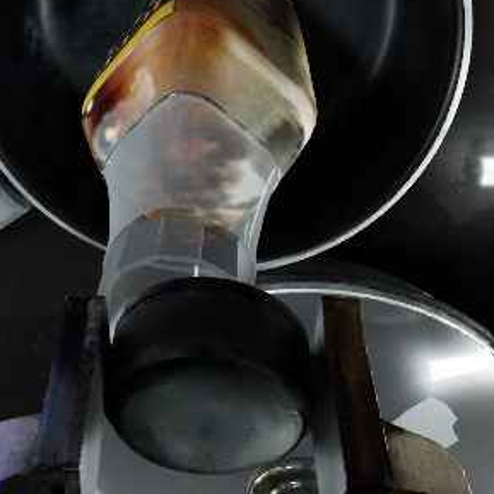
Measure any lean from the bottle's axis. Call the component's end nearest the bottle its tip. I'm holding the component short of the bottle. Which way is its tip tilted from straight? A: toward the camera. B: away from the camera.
A
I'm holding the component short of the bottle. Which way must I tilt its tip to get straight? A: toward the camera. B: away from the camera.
B
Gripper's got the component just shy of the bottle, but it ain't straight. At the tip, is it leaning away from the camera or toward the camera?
Toward
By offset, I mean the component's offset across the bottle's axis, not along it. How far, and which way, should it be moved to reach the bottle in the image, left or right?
8 mm left
